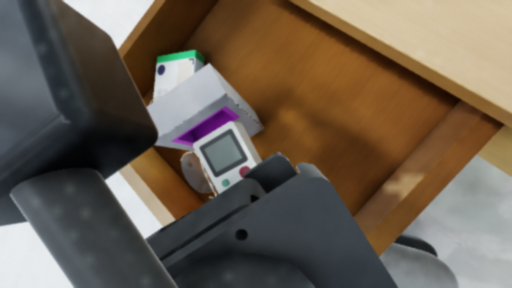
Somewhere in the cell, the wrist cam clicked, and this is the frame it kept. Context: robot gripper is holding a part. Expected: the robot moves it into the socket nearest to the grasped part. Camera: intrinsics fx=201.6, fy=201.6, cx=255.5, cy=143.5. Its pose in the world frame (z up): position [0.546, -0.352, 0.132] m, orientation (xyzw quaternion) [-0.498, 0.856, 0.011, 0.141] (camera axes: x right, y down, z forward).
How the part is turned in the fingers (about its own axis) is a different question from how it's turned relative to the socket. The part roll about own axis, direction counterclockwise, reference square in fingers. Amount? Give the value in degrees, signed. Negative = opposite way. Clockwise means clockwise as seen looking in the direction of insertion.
6

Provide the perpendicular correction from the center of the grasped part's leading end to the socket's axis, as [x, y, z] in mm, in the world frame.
[0.0, 4.7, 3.9]

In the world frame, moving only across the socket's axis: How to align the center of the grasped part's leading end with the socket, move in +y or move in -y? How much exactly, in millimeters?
+y, 4.7 mm

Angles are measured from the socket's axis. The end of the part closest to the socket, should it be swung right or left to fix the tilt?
It should be swung right.

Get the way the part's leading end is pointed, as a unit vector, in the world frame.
[0.98, -0.03, 0.20]

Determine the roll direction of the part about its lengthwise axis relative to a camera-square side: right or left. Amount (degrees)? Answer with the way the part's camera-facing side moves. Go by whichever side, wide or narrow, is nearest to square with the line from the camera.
Left, 20°

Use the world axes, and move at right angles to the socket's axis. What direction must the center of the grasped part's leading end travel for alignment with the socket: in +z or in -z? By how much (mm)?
+z, 3.9 mm

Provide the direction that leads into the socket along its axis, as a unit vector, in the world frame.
[1.00, 0.00, 0.00]

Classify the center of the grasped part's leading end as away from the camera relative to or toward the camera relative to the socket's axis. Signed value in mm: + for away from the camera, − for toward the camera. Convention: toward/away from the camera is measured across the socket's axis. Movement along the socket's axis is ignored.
2.1

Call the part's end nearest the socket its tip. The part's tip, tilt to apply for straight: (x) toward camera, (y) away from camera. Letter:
y
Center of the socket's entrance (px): (207,128)
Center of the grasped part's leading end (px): (217,132)
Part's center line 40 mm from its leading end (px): (239,173)
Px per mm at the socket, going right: 1.2
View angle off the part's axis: 80°
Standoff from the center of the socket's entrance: 5.9 mm
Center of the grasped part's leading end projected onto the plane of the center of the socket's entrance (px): (214,126)
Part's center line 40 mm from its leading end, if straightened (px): (237,173)
